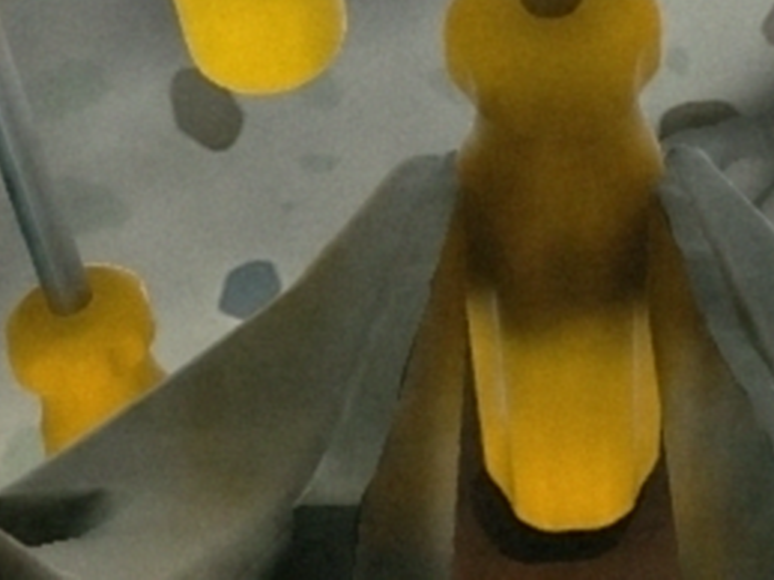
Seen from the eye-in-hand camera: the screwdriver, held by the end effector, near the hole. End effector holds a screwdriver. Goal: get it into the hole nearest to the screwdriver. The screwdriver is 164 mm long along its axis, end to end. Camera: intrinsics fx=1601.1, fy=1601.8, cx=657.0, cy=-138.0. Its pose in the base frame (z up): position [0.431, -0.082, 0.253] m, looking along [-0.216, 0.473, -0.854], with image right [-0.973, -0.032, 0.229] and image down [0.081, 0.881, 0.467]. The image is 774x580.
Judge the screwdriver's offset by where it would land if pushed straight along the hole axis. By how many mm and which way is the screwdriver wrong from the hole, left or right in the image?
1.8 mm right

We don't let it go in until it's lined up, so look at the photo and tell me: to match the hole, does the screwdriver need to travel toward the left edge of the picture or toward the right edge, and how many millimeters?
Toward the left edge, 1.8 mm

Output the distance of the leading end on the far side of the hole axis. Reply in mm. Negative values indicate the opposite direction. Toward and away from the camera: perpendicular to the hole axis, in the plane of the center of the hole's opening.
0.2

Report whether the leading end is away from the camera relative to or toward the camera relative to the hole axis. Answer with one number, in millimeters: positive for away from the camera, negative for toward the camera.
0.2

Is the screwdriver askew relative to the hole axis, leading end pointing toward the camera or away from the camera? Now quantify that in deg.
Away, 11°

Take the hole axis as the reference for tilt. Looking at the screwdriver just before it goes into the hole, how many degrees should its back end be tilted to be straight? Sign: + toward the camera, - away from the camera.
-11°

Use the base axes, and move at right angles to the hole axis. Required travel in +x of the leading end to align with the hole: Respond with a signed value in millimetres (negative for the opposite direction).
1.8

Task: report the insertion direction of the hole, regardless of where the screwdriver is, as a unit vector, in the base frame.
[-0.05, 1.00, 0.00]

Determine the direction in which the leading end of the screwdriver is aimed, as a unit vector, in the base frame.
[-0.07, 0.98, -0.19]
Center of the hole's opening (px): (557, 489)
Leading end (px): (572, 460)
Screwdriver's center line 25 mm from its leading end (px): (566, 320)
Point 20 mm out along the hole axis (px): (548, 351)
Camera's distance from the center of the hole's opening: 18.2 cm
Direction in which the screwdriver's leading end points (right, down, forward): [-0.01, 0.77, 0.64]
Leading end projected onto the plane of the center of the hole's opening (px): (574, 487)
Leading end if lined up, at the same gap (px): (555, 462)
